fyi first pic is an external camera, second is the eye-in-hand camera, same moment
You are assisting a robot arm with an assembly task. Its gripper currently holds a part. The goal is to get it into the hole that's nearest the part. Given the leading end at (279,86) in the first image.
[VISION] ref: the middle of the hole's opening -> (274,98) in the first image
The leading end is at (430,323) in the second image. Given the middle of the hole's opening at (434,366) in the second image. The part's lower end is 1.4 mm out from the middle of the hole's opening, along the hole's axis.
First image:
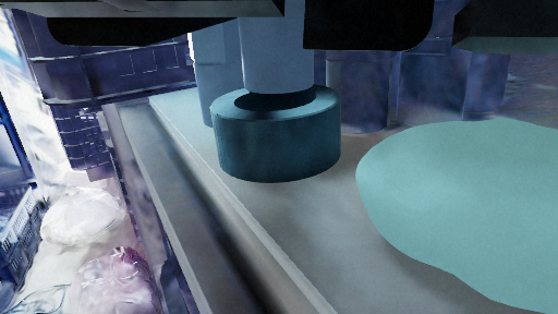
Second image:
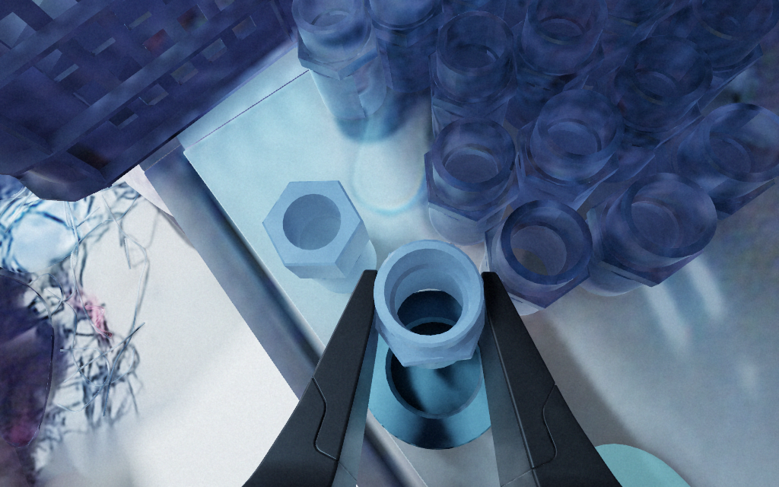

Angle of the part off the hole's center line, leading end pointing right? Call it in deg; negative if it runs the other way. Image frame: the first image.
-1

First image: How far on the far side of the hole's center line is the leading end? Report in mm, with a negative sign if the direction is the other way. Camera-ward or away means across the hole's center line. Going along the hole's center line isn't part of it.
14

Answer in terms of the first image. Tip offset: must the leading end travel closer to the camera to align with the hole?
Yes

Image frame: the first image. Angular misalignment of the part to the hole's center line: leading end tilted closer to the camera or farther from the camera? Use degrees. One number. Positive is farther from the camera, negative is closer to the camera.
-2
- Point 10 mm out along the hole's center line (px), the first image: (272,74)
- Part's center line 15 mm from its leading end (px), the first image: (277,51)
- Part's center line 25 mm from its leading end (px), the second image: (429,311)
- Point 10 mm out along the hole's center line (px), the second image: (433,366)
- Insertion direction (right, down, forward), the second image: [0.11, 0.26, 0.96]
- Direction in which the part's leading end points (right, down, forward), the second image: [0.10, 0.30, 0.95]
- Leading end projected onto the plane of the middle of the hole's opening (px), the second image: (430,323)
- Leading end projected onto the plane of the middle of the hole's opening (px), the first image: (279,89)
